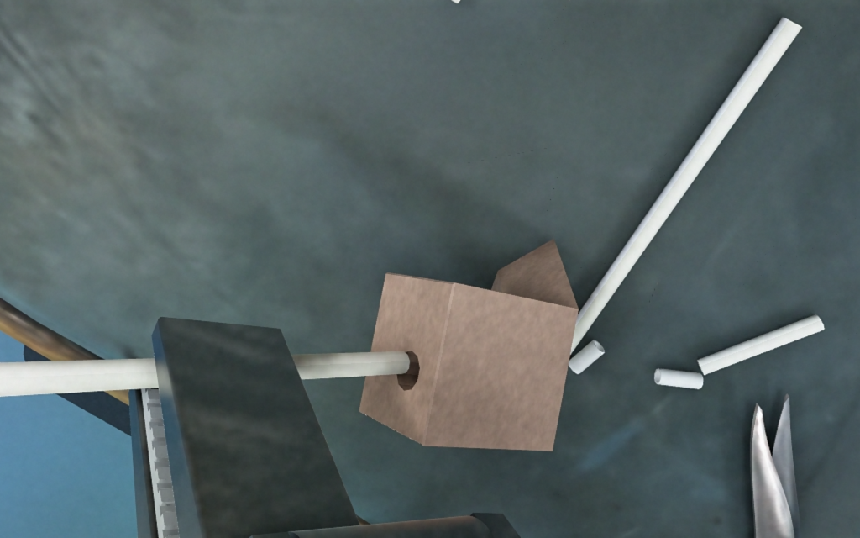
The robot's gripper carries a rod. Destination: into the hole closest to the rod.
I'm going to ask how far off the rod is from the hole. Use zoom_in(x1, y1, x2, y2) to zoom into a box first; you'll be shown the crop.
zoom_in(310, 290, 450, 430)
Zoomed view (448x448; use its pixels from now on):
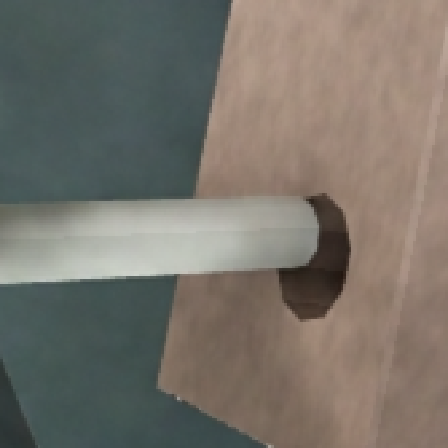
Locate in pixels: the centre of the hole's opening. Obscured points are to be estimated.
(313, 257)
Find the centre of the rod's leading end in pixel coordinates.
(295, 231)
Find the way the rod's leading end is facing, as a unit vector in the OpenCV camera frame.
[0.74, 0.06, 0.67]
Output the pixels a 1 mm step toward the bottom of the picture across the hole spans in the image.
13.8
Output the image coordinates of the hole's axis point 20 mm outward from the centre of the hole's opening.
(70, 229)
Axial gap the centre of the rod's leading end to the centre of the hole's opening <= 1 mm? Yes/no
yes
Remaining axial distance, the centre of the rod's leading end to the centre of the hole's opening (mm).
0.7 mm
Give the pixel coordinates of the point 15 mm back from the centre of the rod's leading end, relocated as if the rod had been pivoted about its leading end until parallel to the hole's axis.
(117, 209)
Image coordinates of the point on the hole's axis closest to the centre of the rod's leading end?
(305, 256)
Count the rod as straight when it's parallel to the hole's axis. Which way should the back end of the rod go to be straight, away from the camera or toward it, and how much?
Away from the camera, 7 degrees.
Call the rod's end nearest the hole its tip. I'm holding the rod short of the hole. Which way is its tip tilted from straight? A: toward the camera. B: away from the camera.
B
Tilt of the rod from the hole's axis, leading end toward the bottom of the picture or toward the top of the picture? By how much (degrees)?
7 degrees up
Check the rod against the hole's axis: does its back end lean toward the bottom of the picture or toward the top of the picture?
down
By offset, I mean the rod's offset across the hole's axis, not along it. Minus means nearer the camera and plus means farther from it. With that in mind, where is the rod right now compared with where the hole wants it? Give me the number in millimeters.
+1.7 mm
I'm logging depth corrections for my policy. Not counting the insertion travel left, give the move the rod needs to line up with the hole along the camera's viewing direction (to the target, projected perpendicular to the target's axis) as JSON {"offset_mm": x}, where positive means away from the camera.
{"offset_mm": -1.7}
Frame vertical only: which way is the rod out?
Toward the top
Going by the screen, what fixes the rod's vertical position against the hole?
Bring it lower
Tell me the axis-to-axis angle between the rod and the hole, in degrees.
10
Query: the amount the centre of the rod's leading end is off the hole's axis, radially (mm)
2.4
